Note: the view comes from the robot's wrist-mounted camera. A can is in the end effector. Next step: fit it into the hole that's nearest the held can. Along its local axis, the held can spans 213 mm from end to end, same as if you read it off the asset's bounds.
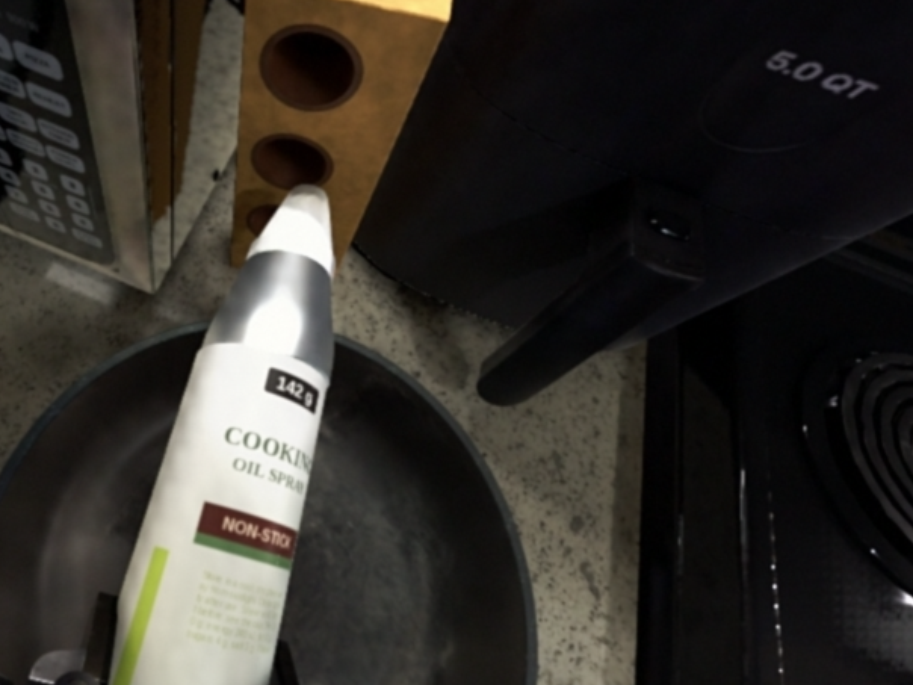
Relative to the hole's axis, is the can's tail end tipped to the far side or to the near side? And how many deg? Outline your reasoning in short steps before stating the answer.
If it were straight, the can would be seen about 50° from end-on
It's seen about 50° from end-on
Its tail end leans 50 - 50 = 0°
=> 0 degrees

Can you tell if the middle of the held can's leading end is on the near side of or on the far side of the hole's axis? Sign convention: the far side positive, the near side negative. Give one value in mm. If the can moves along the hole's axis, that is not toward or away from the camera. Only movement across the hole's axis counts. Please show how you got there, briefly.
Leading end at [309, 194], hole at [291, 164]
Gap along the axis ≈ 23.9 mm
Pushed straight in, it lands at [318, 157]
Its miss has a component of 12.9 px to the near side
Scale that way ≈ 1.43 px/mm
Offset = 12.9 / 1.43 = 9.0 mm
=> -9.0

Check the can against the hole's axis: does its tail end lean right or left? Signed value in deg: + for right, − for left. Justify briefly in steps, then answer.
Leading end at [309, 194]
50 mm back along its center line: [287, 282]
If it were straight, that would be at [288, 282]
The difference has a component of 1.4 px left
At about 2.29 px/mm, that's 1.4 / 2.29 = 0.6 mm
Its tail end leans asin(0.6 / 50) = 1° that way, so its leading end points right
=> -1
